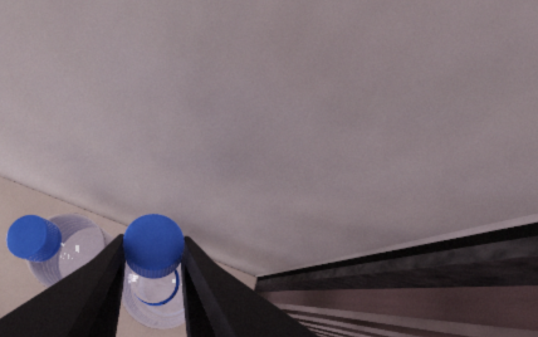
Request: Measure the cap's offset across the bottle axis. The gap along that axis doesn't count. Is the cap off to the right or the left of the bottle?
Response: It's off to the right.
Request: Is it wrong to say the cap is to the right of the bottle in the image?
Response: No
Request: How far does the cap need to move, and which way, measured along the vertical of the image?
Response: 13.5 mm toward the bottom
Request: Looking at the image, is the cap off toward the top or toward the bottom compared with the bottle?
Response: It's off toward the top of the image.
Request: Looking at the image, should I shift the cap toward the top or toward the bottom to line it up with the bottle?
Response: Shift it toward the bottom of the image.
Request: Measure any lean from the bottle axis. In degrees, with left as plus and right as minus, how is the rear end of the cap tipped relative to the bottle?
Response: -7°
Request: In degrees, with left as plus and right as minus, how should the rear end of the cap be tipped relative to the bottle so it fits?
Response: +7°
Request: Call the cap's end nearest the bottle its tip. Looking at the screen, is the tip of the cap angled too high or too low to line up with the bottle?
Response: Too low
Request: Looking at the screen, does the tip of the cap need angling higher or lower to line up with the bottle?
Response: Higher
